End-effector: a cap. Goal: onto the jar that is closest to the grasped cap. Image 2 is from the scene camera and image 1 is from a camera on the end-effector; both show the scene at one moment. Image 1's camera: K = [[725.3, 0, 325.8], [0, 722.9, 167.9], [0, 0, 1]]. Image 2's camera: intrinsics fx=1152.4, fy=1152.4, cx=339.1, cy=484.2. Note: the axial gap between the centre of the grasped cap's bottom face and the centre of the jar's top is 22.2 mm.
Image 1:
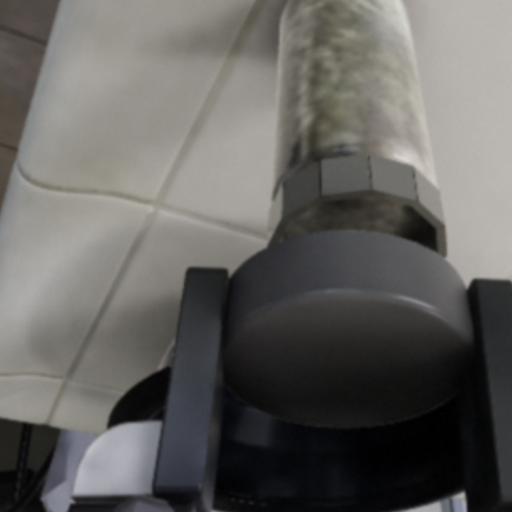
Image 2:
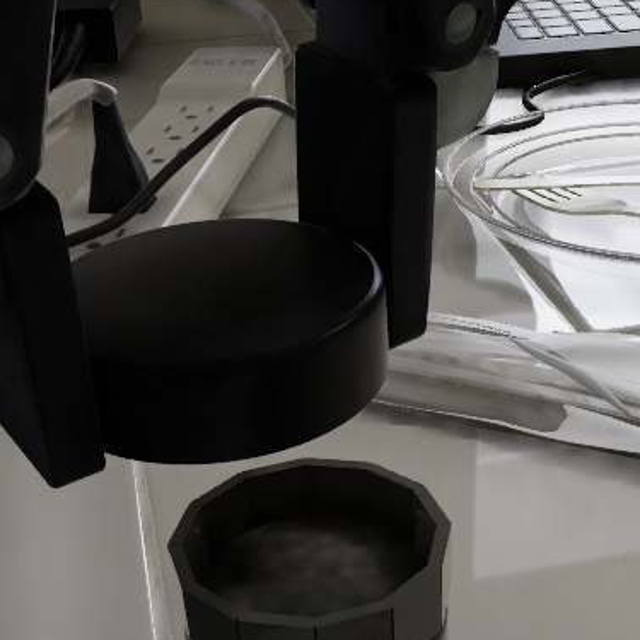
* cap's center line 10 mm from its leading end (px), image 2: (210, 304)
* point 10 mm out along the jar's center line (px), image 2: (304, 473)
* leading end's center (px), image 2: (220, 372)
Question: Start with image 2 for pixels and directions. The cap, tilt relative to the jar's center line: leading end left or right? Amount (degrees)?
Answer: right, 1.3°
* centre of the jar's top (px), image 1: (358, 251)
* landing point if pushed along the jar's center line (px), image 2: (236, 506)
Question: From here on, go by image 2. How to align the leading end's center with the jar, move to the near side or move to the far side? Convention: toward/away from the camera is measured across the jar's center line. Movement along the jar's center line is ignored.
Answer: near side
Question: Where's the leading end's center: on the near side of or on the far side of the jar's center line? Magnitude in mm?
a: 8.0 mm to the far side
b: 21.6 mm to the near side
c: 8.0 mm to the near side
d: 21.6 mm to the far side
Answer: a
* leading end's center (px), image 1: (344, 307)
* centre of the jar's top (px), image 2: (309, 532)
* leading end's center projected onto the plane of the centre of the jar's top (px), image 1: (341, 216)
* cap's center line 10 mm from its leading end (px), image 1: (345, 355)
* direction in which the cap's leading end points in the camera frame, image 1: [0.00, -0.71, 0.71]
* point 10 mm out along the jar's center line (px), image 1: (360, 289)
